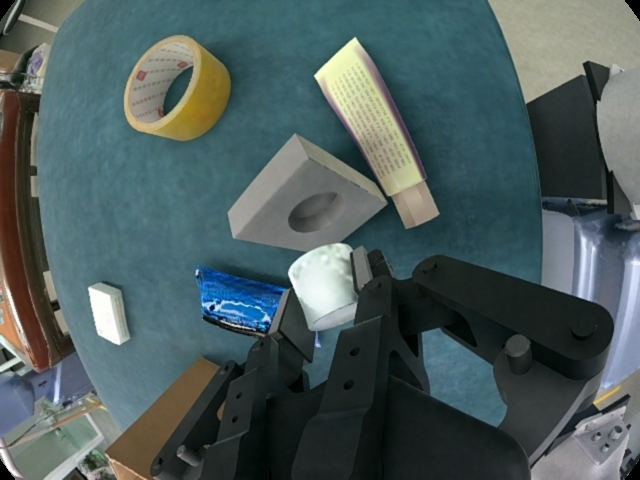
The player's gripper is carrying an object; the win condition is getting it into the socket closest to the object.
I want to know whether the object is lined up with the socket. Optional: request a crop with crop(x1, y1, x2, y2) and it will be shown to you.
crop(180, 150, 390, 360)
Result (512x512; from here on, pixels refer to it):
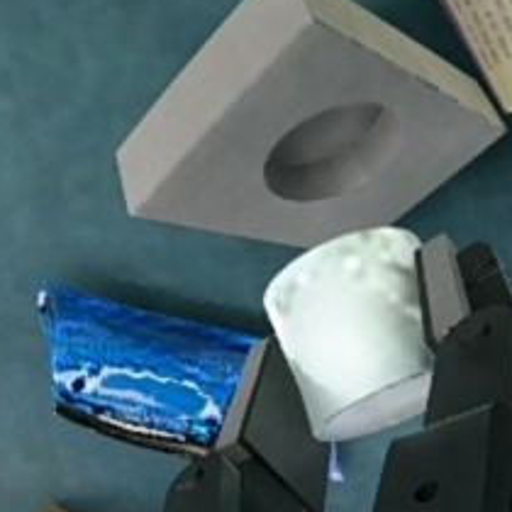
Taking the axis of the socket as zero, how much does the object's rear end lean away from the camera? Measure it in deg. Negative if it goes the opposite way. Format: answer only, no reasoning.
-1
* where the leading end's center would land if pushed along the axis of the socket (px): (294, 158)
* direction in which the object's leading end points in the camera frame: [-0.36, -0.80, 0.48]
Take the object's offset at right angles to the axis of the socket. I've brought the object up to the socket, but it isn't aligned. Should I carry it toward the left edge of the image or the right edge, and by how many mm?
The right edge, 9 mm
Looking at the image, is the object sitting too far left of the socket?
Yes
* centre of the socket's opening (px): (335, 155)
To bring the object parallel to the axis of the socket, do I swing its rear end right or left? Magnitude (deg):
0 degrees
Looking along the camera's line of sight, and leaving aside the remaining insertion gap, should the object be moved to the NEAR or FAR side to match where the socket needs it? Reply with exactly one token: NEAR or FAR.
FAR
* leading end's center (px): (343, 275)
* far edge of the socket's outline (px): (349, 191)
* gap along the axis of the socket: 32 mm
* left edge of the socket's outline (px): (266, 186)
